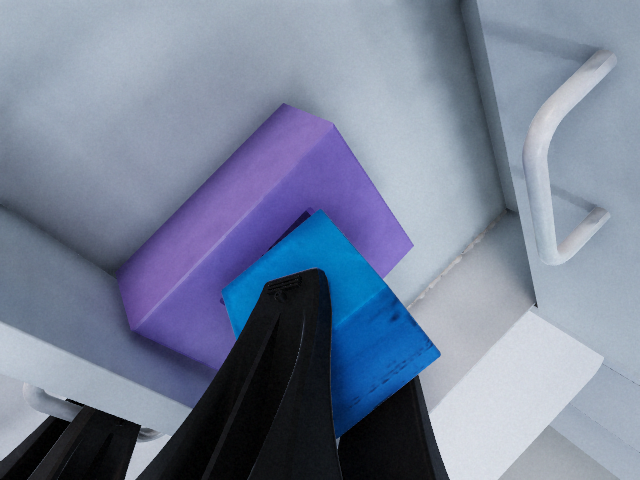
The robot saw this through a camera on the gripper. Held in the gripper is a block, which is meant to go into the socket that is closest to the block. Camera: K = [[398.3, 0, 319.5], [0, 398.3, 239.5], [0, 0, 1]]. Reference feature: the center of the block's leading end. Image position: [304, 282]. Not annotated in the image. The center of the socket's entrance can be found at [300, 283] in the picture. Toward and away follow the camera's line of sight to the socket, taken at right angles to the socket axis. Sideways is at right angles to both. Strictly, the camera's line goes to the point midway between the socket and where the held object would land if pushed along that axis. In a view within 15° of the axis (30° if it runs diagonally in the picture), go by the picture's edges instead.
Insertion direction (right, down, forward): [-0.52, -0.43, 0.74]
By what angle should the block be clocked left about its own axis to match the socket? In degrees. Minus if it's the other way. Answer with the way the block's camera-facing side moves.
+2
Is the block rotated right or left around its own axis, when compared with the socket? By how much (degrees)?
2 deg right
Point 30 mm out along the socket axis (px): [338, 325]
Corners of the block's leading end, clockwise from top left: [218, 290], [319, 206], [375, 275], [291, 344]
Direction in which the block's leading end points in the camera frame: [-0.38, -0.51, 0.77]
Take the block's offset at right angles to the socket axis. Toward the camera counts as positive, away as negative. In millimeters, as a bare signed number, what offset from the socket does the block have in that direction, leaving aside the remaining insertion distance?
6
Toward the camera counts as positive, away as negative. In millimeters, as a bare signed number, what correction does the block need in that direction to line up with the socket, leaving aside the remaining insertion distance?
-6
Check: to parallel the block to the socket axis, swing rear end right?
Yes
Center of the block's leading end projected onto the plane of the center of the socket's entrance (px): [295, 273]
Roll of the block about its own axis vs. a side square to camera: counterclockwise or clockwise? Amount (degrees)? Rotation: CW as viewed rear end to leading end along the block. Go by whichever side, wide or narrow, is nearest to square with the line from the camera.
11 deg counterclockwise
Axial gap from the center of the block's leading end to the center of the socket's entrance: 0.7 cm
